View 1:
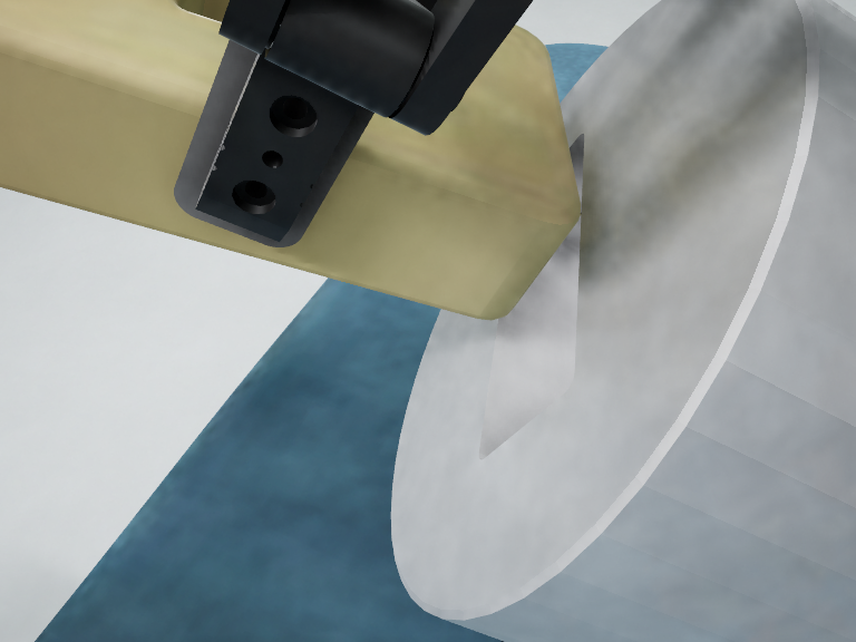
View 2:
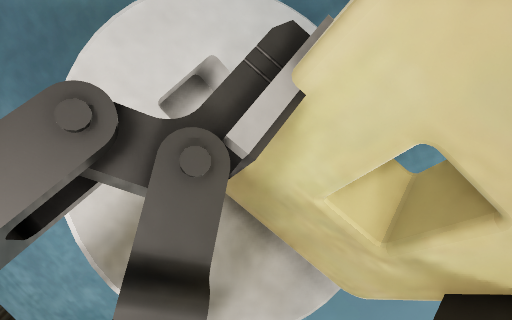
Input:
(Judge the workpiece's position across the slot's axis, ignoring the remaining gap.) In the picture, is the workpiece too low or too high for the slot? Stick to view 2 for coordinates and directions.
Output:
It's too low in the picture.

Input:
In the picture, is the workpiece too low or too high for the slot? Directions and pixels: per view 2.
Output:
It's too low in the picture.

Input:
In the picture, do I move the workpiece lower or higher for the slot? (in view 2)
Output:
Move it higher in the picture.

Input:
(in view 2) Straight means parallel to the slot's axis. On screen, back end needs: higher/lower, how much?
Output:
Lower, 9°

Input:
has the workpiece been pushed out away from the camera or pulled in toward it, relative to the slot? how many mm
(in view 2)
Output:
pushed out away from the camera, 10.3 mm

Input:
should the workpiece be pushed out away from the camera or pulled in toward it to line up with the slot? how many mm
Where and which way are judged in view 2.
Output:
pulled in toward the camera, 10.3 mm

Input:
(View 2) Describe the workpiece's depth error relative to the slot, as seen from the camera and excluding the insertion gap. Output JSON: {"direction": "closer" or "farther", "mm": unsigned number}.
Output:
{"direction": "farther", "mm": 10.3}

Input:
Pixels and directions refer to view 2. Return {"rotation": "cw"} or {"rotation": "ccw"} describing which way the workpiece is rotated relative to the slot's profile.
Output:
{"rotation": "ccw"}

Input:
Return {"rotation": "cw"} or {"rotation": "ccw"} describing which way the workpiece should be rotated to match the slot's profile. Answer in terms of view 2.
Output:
{"rotation": "cw"}

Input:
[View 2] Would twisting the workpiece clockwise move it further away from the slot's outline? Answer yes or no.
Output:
No
